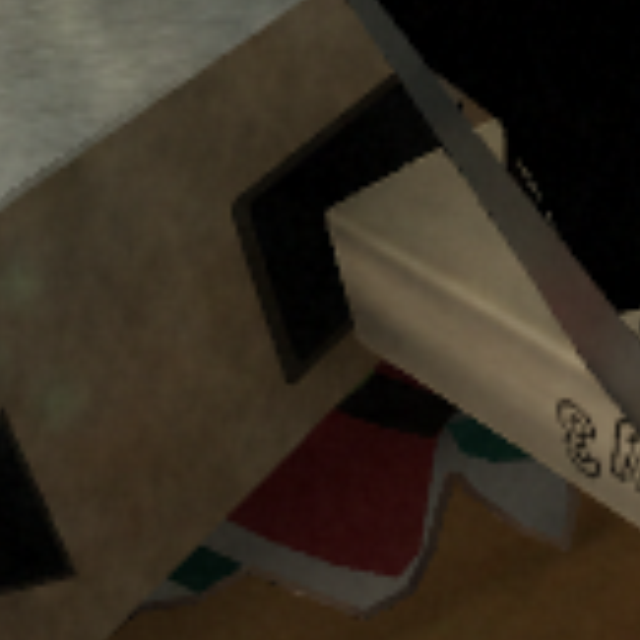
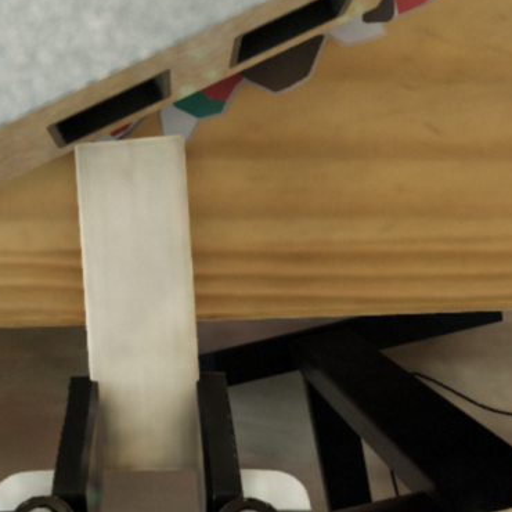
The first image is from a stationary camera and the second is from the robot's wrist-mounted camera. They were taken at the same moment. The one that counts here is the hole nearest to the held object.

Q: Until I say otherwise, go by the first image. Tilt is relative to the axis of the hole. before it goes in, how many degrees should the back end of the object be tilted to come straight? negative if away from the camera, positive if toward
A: -15°
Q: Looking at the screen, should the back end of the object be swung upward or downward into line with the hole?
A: upward
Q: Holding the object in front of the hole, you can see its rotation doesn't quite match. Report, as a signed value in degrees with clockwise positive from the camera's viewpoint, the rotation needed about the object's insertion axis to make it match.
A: +2 degrees
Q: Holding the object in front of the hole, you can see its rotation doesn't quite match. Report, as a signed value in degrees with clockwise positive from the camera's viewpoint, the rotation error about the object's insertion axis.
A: -2 degrees
